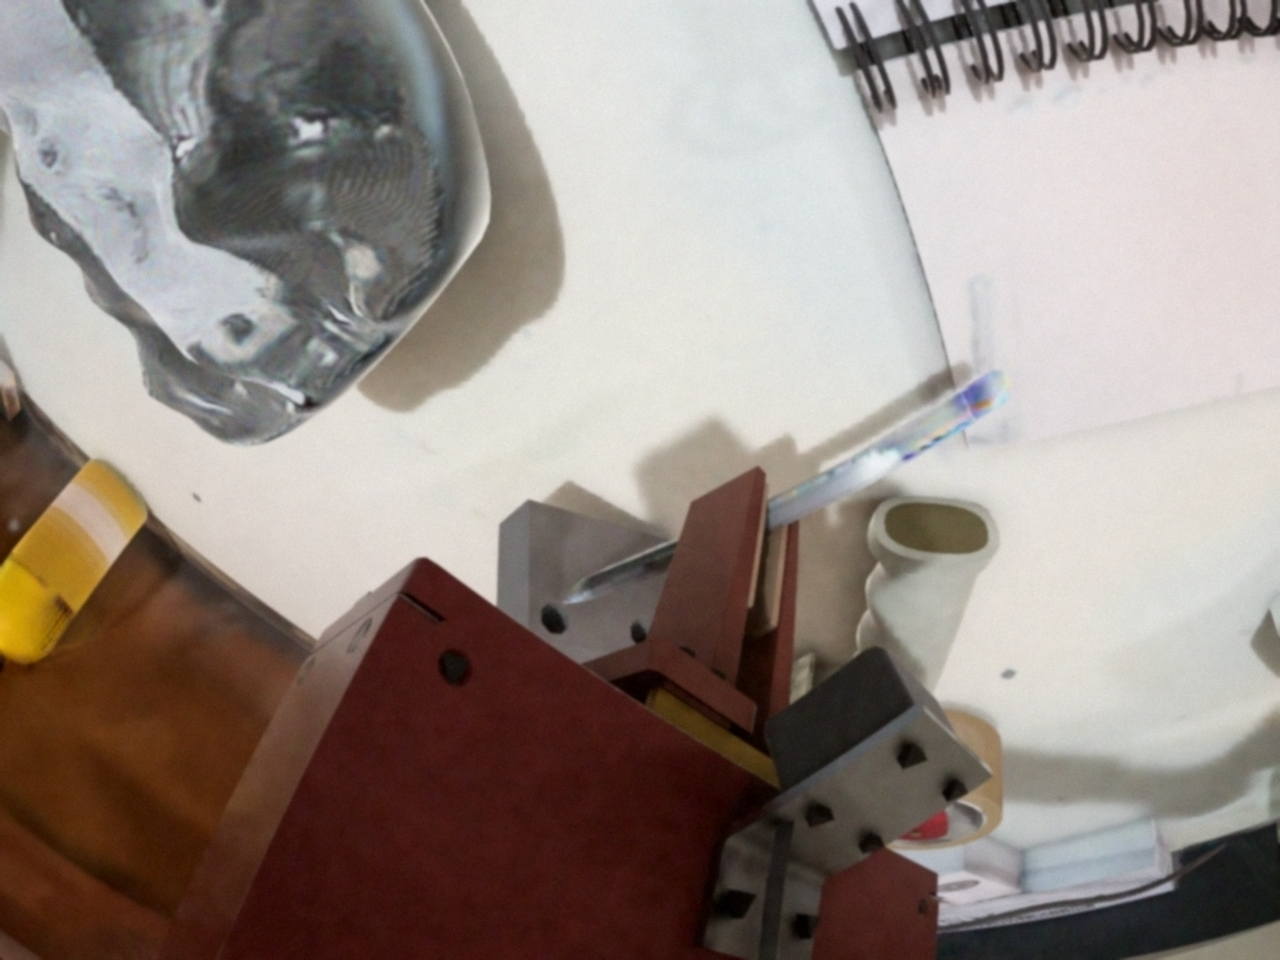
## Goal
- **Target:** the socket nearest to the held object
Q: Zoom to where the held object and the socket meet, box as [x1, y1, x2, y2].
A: [510, 540, 620, 650]
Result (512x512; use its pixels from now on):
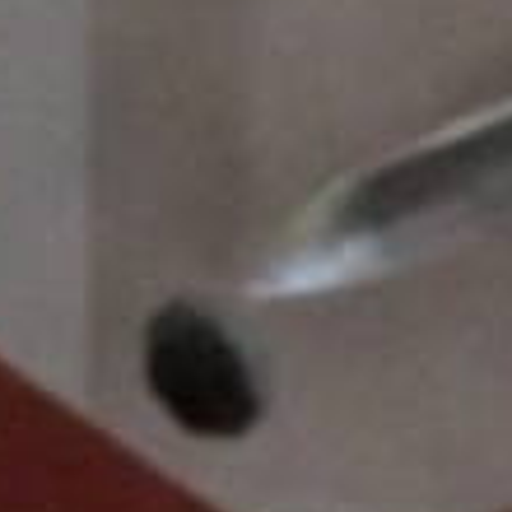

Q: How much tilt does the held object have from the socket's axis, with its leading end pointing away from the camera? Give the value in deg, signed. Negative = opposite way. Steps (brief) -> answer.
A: If it were straight, the held object would be seen about 38° from end-on
It's seen about 41° from end-on
Its tail end leans 41 - 38 = 3° away from the camera, so its leading end points towards the camera
=> -3

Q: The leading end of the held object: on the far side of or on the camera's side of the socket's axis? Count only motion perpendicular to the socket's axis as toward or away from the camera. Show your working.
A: Leading end at [240, 284], socket at [210, 365]
Gap along the axis ≈ 3.6 mm
Pushed straight in, it lands at [214, 299]
Its miss has a component of 36.6 px away from the camera
Scale that way ≈ 10.98 px/mm
Offset = 36.6 / 10.98 = 3.3 mm
=> Far side

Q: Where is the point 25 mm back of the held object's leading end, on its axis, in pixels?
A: [465, 181]

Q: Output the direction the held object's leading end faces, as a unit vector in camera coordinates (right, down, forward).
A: [-0.68, 0.40, 0.61]
